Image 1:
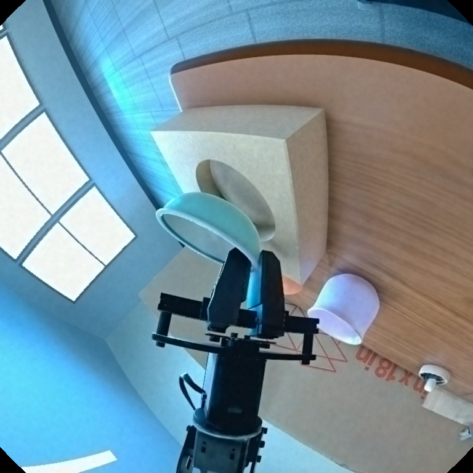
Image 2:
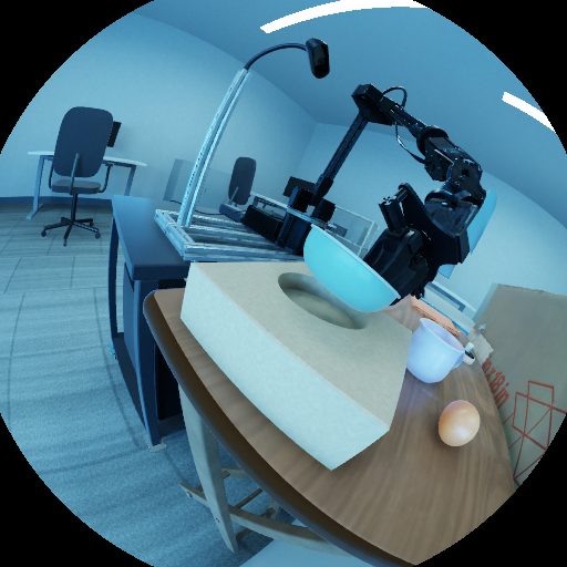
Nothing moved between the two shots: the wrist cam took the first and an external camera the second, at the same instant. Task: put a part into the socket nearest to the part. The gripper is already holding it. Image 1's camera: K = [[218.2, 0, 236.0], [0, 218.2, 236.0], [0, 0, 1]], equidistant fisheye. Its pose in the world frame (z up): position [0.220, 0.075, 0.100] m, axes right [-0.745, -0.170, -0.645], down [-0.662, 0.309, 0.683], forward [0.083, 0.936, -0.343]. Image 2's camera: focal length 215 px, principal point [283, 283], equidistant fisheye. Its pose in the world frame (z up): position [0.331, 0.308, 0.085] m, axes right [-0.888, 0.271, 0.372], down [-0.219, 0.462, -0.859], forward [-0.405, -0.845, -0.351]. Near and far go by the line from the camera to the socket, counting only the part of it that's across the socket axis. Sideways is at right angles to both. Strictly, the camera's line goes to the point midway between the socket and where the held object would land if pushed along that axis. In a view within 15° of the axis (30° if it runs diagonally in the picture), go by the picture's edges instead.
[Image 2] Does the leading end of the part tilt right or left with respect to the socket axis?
left

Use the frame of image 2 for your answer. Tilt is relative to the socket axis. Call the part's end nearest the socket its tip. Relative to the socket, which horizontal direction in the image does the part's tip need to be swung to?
Right

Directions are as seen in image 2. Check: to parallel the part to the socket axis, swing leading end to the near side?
no

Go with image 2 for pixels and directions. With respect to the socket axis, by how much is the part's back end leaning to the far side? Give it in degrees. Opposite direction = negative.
7.9

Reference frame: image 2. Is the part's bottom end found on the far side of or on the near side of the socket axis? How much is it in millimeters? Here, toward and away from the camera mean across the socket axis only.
near side, 2.9 mm

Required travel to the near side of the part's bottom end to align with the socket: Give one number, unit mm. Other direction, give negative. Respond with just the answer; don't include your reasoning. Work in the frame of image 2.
-2.9
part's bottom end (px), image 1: [222, 214]
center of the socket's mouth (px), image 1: [232, 203]
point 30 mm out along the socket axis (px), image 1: [200, 234]
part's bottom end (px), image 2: [333, 288]
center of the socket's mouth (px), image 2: [325, 297]
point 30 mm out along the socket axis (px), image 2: [345, 257]
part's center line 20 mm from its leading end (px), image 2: [353, 264]
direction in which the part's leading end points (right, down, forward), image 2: [-0.59, 0.76, 0.26]
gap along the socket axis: 8.6 mm
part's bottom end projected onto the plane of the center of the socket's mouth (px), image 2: [327, 300]
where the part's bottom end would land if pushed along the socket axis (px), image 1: [231, 205]

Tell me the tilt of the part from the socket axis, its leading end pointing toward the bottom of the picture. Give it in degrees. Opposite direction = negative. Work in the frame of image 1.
-14.6

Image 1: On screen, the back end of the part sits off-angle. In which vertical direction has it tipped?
Down
